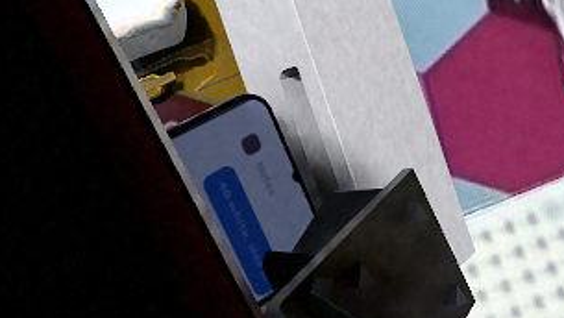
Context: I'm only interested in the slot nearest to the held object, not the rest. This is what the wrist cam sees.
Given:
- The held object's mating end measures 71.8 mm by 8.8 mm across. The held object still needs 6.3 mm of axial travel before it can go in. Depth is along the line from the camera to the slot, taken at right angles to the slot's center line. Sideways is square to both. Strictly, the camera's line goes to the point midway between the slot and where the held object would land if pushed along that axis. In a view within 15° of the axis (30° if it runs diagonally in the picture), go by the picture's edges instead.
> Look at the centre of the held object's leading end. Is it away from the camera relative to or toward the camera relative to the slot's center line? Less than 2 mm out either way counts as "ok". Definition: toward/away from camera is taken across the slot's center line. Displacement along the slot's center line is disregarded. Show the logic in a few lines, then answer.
Leading end at [297, 172], slot at [319, 164]
Gap along the axis ≈ 6.3 mm
Pushed straight in, it lands at [309, 166]
Its miss has a component of 9.9 px away from the camera
Scale that way ≈ 1.62 px/mm
Offset = 9.9 / 1.62 = 6.1 mm
So: away
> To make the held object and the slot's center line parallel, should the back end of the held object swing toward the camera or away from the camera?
toward
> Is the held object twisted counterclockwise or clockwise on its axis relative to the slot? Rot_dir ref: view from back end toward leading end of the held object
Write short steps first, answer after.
Across its leading end, its midline runs from [264, 96] to [327, 242]
Matched to the slot, that would run from [261, 97] to [331, 245]
So it's rolled about 6° clockwise
So: clockwise
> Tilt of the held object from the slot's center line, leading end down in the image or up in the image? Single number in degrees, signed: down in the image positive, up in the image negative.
-3
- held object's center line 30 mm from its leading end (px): [228, 213]
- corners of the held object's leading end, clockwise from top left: [260, 96], [269, 96], [333, 246], [322, 239]
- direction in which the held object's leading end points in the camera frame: [0.84, -0.43, 0.34]
